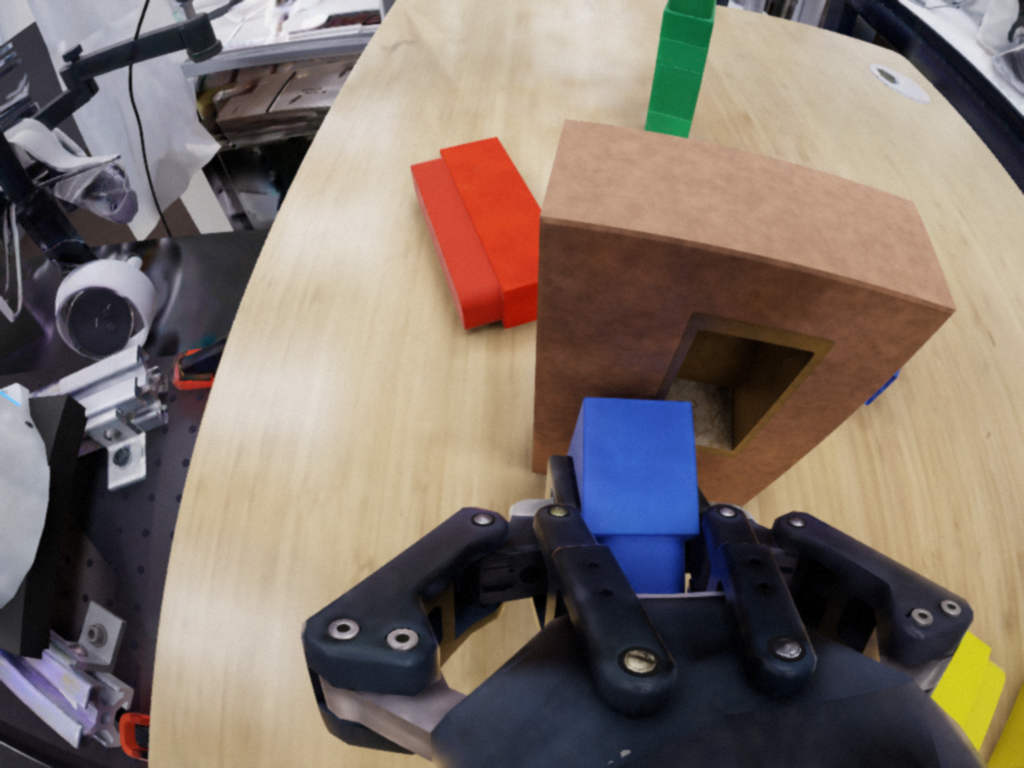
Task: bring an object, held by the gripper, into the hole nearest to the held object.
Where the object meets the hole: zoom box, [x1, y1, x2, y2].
[420, 240, 910, 730]
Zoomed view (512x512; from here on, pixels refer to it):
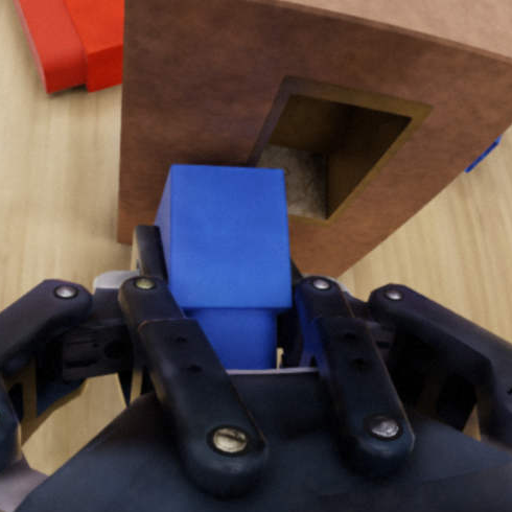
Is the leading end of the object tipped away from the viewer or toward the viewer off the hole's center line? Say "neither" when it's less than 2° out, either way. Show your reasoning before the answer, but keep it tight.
Leading end at [208, 206]
30 mm back along its center line: [209, 299]
If it were straight, that would be at [195, 296]
The difference has a component of 2.6 px away from the viewer
At about 0.91 px/mm, that's 2.6 / 0.91 = 2.9 mm
Its rear end leans asin(2.9 / 30) = 6° that way, so its leading end points toward the viewer
So: toward
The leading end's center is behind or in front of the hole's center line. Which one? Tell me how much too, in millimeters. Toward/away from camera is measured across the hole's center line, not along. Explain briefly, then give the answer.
Leading end at [208, 206], hole at [313, 168]
Gap along the axis ≈ 4.6 mm
Pushed straight in, it lands at [209, 193]
Its miss has a component of 31.4 px away from the viewer
Scale that way ≈ 1.55 px/mm
Offset = 31.4 / 1.55 = 20.3 mm
So: behind, 20.3 mm
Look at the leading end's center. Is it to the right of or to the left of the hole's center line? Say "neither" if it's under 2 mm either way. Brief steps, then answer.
Leading end at [208, 206], hole at [313, 168]
Gap along the axis ≈ 4.6 mm
Pushed straight in, it lands at [209, 193]
Its miss has a component of 101.7 px to the left
Scale that way ≈ 3.27 px/mm
Offset = 101.7 / 3.27 = 31.1 mm
So: left
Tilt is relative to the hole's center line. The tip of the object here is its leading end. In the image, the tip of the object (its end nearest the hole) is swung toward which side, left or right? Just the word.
left
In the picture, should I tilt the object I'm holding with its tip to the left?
No
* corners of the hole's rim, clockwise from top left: [290, 92], [413, 117], [326, 220], [236, 205]
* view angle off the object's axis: 70°
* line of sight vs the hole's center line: 61°
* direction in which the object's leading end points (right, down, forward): [0.06, -0.90, 0.43]
